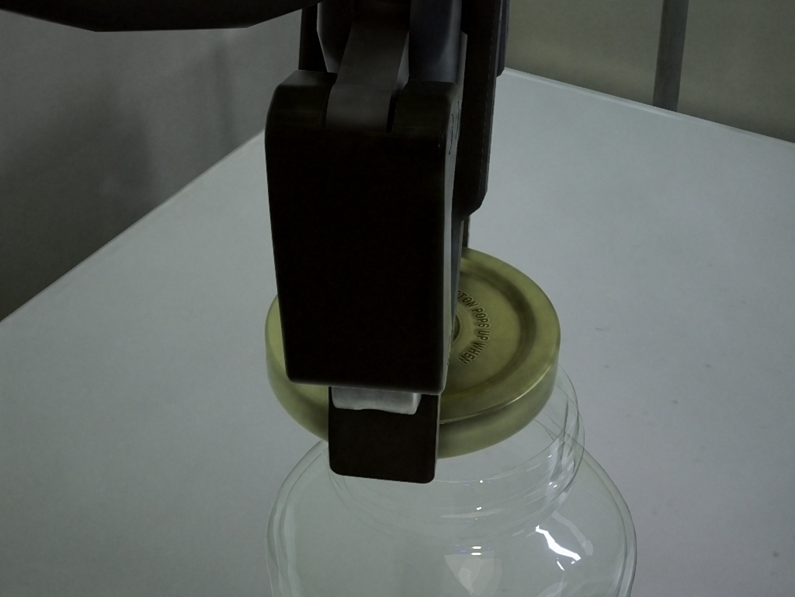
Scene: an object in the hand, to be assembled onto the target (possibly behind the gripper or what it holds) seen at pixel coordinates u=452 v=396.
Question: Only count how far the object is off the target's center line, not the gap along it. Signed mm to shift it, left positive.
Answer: -9.2 mm
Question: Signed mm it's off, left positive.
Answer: 9.2 mm
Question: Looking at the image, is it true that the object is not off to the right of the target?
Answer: Yes
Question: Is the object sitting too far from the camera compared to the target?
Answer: Yes
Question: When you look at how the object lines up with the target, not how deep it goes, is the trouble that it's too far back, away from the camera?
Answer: Yes
